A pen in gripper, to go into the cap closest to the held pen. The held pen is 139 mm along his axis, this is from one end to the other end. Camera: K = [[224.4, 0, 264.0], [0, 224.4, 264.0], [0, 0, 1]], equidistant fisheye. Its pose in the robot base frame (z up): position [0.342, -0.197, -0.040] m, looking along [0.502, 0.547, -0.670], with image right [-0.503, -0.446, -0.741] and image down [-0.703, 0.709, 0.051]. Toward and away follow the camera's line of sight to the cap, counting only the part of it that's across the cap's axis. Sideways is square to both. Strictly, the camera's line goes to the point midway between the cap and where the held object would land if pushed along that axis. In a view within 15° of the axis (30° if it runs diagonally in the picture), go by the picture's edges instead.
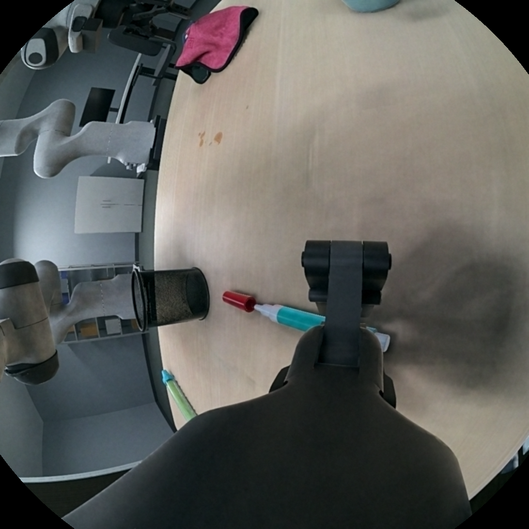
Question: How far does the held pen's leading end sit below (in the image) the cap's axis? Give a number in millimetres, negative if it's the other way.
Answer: 0
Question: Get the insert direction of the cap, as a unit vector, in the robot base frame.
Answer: [0.76, 0.65, 0.01]
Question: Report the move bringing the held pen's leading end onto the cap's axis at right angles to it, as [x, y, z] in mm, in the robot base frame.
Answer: [0.6, -0.7, 1.7]
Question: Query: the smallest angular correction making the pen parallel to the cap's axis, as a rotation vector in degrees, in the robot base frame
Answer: [0, 0, -1]
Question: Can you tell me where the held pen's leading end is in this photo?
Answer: (251, 305)
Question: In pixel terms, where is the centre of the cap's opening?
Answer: (250, 304)
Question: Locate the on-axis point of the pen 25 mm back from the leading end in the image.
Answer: (268, 310)
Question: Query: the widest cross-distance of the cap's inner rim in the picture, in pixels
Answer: 12
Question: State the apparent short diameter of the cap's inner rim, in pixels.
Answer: 9
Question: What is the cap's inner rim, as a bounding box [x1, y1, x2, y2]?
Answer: [245, 298, 254, 310]
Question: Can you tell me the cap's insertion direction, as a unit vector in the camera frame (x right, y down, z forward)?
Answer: [-0.68, -0.08, 0.73]
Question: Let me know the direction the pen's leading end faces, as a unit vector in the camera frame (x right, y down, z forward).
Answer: [-0.67, -0.07, 0.74]
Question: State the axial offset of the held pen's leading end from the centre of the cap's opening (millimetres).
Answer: 0
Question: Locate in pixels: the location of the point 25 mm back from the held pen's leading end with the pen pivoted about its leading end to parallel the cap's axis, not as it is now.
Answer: (268, 311)
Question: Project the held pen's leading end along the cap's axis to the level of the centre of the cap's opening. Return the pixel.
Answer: (251, 305)
